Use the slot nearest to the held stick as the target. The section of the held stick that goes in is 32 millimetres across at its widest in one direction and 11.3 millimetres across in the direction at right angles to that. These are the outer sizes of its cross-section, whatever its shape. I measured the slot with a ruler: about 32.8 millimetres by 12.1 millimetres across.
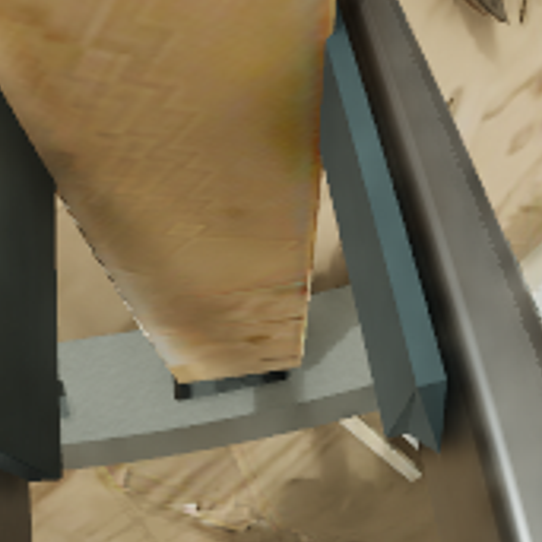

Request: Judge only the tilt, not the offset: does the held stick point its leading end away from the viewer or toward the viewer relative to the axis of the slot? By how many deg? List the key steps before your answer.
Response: If it were straight, the held stick would be seen about 17° from end-on
It's seen about 12° from end-on
Its back end leans 17 - 12 = 5° toward the viewer, so its leading end points away from the viewer
So: 5° away

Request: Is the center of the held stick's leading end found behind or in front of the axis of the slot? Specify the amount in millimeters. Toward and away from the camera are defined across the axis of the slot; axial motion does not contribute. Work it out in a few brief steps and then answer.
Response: Leading end at (236, 355), slot at (228, 371)
Gap along the axis ≈ 19.7 mm
Pushed straight in, it lands at (241, 374)
Its miss has a component of 6.2 px toward the viewer
Scale that way ≈ 3.3 px/mm
Offset = 6.2 / 3.3 = 1.9 mm
So: 1.9 mm in front

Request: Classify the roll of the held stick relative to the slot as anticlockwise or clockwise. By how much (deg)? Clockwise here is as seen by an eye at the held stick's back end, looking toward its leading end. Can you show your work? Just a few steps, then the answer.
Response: Across its leading end, its midline runs from (175, 363) to (298, 346)
Matched to the slot, that would run from (176, 367) to (297, 342)
So it's rolled about 4° clockwise
So: 4° clockwise
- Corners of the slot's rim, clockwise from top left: (167, 362), (280, 340), (290, 378), (174, 401)
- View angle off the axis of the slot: 16°
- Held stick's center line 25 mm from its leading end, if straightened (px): (229, 326)
